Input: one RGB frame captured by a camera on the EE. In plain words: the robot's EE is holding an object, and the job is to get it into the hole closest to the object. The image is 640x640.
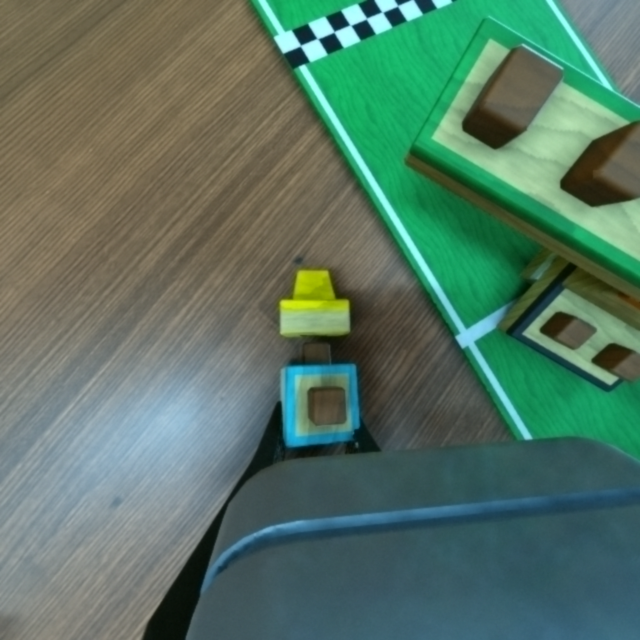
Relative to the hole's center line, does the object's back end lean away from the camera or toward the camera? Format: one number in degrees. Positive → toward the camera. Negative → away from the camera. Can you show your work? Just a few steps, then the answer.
If it were straight, the object would be seen about 90° from end-on
It's seen about 83° from end-on
Its back end leans 90 - 83 = 7° toward the camera, so its leading end points away from the camera
Answer: 7
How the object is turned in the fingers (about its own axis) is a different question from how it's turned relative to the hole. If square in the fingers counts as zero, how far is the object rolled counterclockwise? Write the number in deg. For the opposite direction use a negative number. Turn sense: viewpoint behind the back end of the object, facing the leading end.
-9
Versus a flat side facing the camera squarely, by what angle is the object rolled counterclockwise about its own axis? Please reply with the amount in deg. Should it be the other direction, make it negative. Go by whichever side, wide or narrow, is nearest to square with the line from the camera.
-12
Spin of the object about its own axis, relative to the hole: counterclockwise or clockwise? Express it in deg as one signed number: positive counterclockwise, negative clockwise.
-9
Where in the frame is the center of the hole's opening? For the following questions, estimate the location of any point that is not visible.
[313, 335]
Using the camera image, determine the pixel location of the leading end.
[314, 343]
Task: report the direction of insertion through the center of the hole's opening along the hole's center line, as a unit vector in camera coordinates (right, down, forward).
[-0.02, -1.00, 0.10]
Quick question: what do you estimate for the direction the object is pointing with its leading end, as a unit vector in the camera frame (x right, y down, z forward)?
[-0.03, -0.98, 0.21]
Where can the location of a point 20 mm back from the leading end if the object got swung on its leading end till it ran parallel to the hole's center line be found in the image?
[314, 383]
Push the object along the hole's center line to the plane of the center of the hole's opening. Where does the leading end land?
[313, 335]
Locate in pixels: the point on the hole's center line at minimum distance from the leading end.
[313, 343]
